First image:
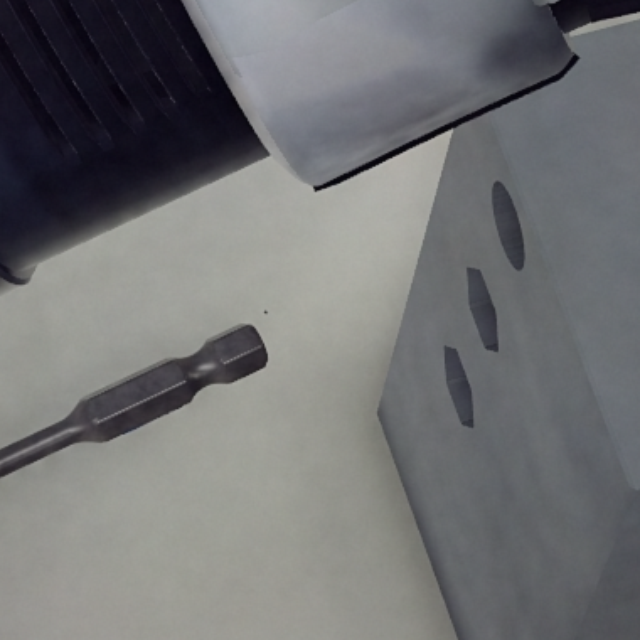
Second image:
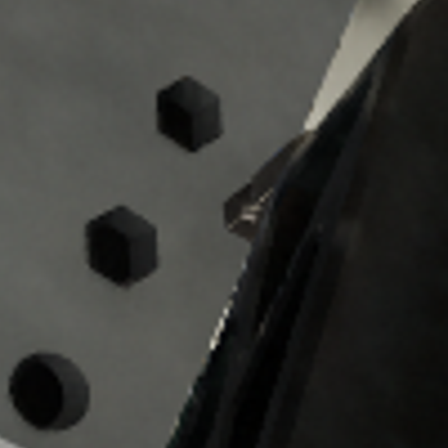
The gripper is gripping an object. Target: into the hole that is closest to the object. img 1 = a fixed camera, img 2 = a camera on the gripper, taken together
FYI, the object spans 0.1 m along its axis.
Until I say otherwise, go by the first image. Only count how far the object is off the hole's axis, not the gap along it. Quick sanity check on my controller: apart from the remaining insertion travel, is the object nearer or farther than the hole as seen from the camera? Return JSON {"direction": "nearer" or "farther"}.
{"direction": "farther"}

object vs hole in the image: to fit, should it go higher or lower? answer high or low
low

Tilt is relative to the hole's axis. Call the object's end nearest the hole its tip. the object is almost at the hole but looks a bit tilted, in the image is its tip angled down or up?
its tip is angled up.
